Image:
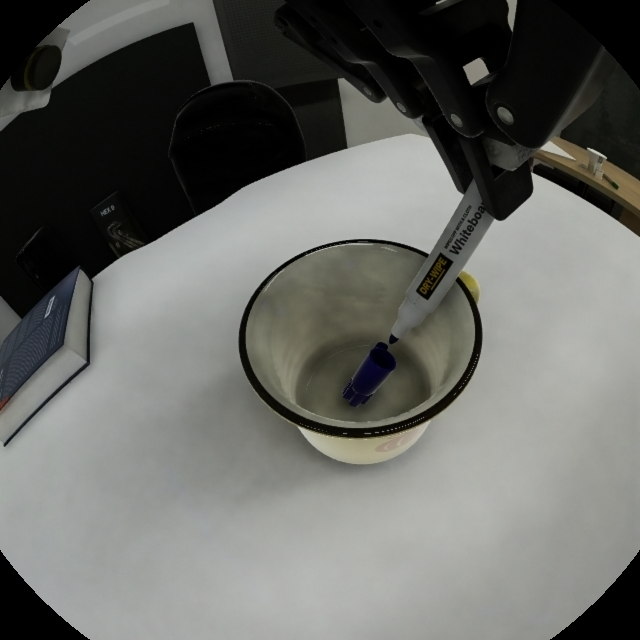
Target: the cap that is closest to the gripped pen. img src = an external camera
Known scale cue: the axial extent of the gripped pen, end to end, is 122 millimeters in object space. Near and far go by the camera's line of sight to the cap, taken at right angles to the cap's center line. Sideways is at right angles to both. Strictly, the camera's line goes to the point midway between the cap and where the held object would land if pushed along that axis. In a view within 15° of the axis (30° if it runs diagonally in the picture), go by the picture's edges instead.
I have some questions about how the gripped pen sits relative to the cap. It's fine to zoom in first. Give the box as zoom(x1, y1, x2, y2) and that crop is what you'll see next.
zoom(340, 290, 440, 390)
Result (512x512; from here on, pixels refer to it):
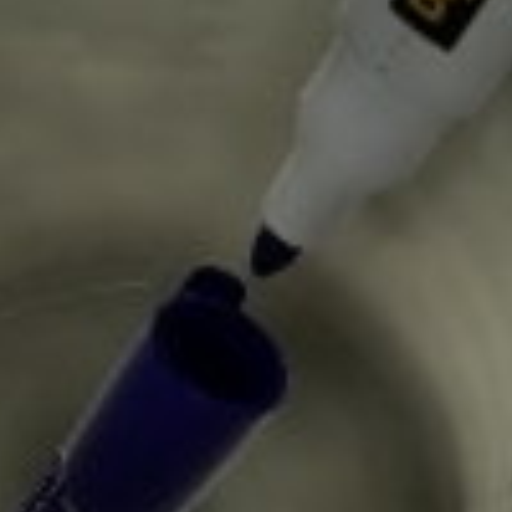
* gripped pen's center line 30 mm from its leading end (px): (418, 44)
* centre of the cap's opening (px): (221, 352)
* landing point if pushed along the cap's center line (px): (218, 326)
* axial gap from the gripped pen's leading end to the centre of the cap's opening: 8 mm
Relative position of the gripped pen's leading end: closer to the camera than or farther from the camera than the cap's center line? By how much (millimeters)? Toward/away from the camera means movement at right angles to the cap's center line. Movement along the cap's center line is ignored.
farther, 3 mm
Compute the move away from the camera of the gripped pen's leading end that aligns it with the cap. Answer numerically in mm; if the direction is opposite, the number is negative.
-3
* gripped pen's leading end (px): (256, 273)
